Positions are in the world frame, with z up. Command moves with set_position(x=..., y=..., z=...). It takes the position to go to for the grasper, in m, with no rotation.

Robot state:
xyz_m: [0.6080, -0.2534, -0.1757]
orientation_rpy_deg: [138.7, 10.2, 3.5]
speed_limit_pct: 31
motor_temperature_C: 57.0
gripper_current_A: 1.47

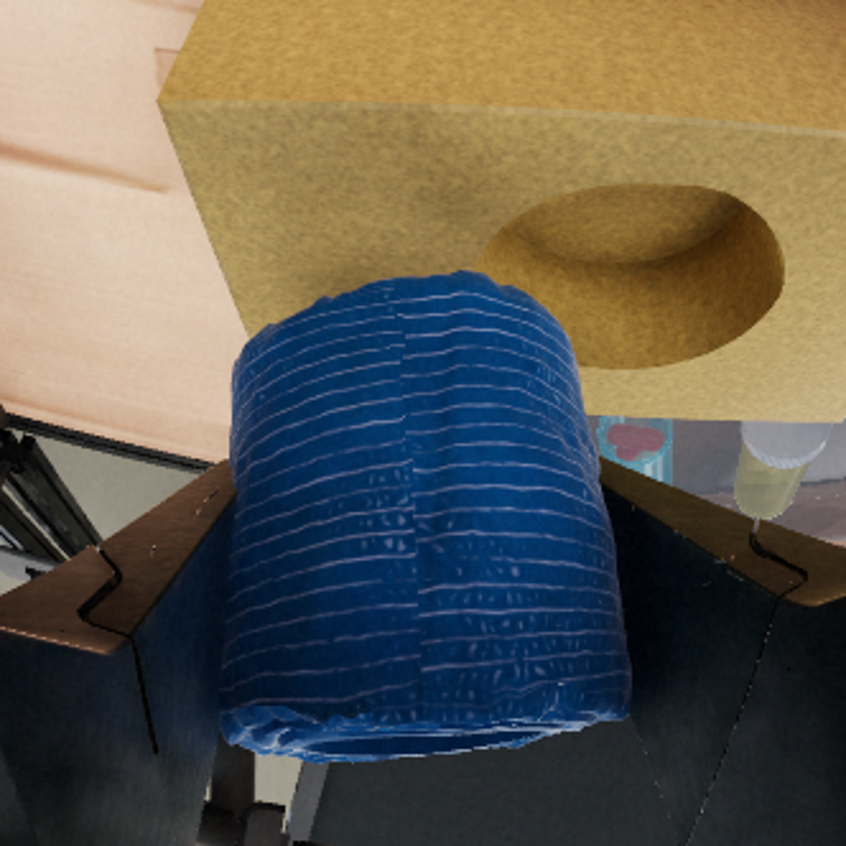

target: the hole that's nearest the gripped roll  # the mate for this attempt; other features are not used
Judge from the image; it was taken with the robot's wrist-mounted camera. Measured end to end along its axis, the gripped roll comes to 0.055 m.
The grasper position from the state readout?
[0.6080, -0.2534, -0.1757]
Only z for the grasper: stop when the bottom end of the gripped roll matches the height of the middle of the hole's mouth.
set_position(x=0.6080, y=-0.2534, z=-0.1925)
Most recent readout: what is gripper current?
1.47 A
